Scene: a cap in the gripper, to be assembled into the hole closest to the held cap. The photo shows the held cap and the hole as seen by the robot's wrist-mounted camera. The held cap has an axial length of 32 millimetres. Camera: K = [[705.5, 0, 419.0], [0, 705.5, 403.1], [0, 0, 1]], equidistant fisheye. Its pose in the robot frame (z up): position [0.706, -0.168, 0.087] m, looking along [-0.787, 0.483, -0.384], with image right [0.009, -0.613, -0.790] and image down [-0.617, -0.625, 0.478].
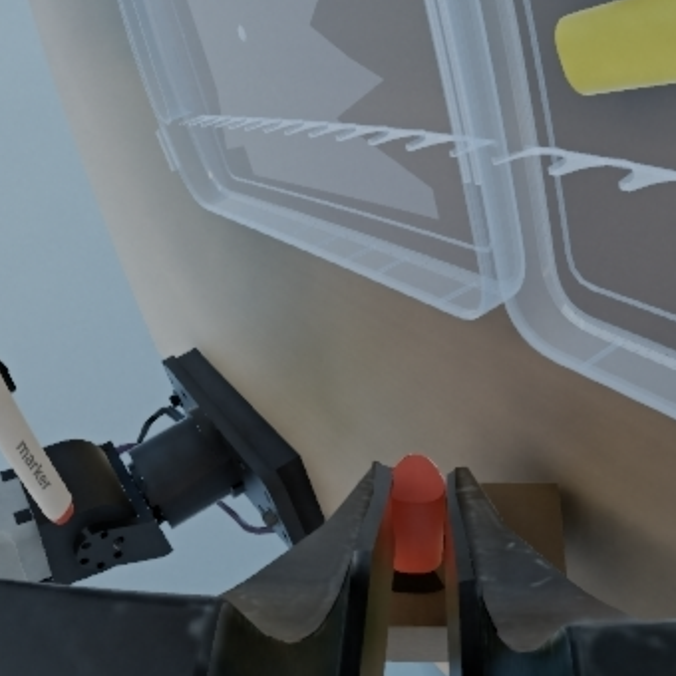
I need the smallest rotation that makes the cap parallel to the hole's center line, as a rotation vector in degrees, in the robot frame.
[0, 0, 1]

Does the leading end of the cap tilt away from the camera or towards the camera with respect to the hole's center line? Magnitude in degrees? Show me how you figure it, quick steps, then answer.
If it were straight, the cap would be seen about 26° from end-on
It's seen about 26° from end-on
Its back end leans 26 - 26 = 0°
Final answer: 0 degrees

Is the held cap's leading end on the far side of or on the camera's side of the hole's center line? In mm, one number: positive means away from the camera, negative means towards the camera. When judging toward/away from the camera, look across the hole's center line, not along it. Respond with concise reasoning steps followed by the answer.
Leading end at (414, 552), hole at (414, 562)
Gap along the axis ≈ 1.6 mm
Pushed straight in, it lands at (414, 555)
Its miss has a component of 7.8 px away from the camera
Scale that way ≈ 3.77 px/mm
Offset = 7.8 / 3.77 = 2.1 mm
Final answer: +2.1

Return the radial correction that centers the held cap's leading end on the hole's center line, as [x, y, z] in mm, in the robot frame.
[0.0, -1.7, 1.2]

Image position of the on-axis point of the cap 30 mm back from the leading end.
(415, 486)

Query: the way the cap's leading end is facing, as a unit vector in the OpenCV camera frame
[-0.01, 0.62, 0.79]

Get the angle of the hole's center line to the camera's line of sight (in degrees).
26 degrees

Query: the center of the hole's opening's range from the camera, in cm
16.8 cm

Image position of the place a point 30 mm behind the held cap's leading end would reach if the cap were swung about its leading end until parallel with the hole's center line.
(414, 485)
